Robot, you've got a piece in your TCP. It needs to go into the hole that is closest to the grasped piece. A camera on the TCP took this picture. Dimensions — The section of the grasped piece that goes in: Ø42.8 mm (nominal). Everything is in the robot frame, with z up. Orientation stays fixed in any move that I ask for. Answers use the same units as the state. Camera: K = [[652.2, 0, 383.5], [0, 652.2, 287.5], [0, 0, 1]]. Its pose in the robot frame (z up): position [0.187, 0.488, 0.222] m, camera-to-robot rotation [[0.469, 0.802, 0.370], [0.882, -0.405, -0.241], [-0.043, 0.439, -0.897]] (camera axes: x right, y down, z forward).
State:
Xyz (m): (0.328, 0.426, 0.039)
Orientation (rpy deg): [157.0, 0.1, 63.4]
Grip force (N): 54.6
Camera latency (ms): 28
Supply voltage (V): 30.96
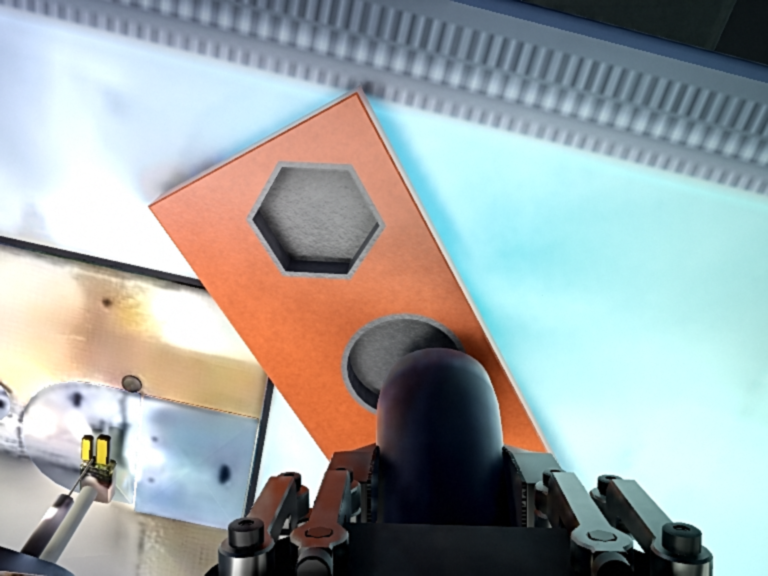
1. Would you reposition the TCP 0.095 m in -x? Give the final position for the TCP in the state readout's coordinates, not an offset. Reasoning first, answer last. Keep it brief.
Now at (0.328, 0.426, 0.039)
Move by (-0.095, 0.000, 0.000)
x: 0.328 - 0.095 = 0.233
y: 0.426 + 0.000 = 0.426
z: 0.039 + 0.000 = 0.039
Answer: (0.233, 0.426, 0.039)
